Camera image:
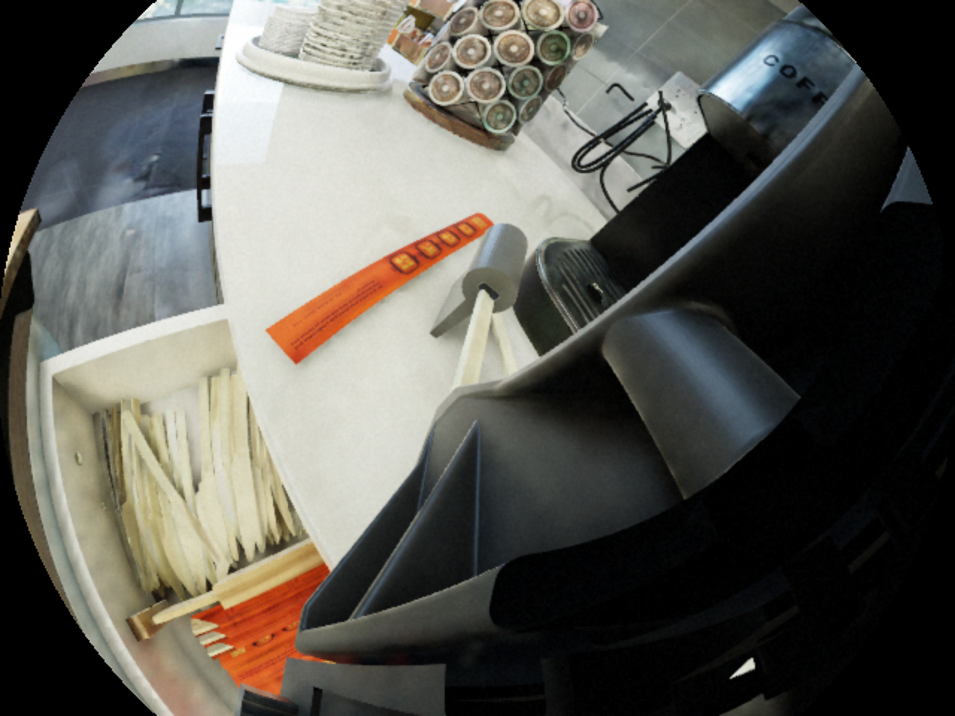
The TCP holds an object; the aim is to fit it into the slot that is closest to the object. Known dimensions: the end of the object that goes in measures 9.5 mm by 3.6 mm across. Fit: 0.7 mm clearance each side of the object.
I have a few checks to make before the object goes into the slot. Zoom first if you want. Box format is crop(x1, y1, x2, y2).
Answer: crop(410, 240, 560, 390)
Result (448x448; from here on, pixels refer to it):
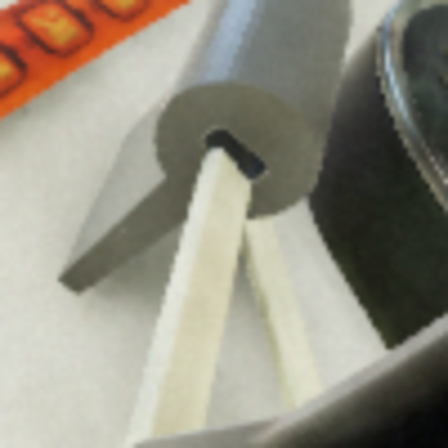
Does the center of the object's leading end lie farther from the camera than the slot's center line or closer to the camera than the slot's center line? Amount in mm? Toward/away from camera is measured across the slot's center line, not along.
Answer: Closer, 0.2 mm
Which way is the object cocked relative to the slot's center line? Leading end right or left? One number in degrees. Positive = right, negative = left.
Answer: -3
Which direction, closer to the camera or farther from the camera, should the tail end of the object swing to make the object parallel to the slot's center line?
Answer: Farther
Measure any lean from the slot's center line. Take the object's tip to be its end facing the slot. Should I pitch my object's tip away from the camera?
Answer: No.
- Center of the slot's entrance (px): (235, 154)
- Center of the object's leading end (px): (229, 167)
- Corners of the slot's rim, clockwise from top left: (200, 141), (220, 124), (270, 167), (249, 183)
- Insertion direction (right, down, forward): [0.22, -0.73, 0.65]
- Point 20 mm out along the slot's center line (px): (208, 234)
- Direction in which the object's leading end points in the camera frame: [0.15, -0.69, 0.70]
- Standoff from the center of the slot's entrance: 3.8 mm
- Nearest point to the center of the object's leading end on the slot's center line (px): (230, 168)
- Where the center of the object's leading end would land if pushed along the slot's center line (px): (234, 153)
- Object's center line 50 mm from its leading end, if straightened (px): (147, 411)
